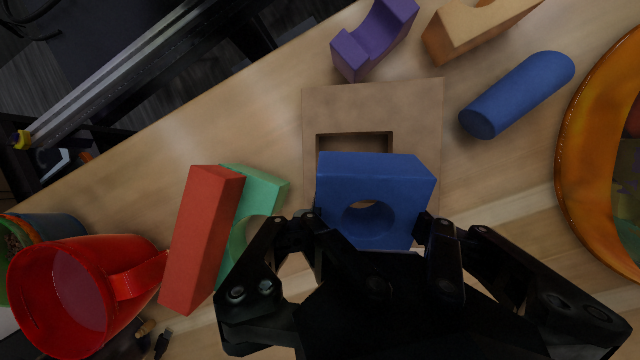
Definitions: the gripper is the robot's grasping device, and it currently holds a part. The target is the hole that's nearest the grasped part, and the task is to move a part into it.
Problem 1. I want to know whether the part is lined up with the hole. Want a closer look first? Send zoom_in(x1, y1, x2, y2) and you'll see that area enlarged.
zoom_in(250, 90, 430, 270)
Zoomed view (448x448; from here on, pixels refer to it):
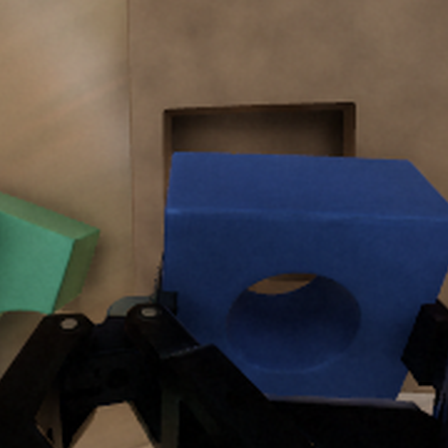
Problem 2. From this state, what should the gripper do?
Swing the part's back end 5 degrees left and 26 degrees up in the image, pivoting on its leading end. Twist it 5 degrees counterclockwise, as seen from its back end. Move the part 6.4 mm left and 17.1 mm up in the image. Then guide it straight in.
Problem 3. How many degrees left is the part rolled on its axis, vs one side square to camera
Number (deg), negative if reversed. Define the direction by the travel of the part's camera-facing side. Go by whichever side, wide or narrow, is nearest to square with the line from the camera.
-18
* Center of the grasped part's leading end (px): (275, 252)
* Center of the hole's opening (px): (256, 200)
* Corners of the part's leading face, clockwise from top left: (170, 149), (412, 157), (358, 334), (168, 326)
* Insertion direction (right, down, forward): [0.15, -0.10, 0.98]
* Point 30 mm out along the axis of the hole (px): (258, 205)
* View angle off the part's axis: 36 degrees
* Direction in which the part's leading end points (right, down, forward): [0.04, -0.52, 0.85]
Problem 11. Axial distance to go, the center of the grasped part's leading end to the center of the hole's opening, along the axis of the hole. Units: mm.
Can't tell exactly when looking along the axis: probably 20 to 41 mm. A side view would settle it.
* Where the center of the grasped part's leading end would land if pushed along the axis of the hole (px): (271, 242)
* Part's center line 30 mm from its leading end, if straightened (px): (281, 268)
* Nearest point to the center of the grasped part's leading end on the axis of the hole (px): (258, 204)
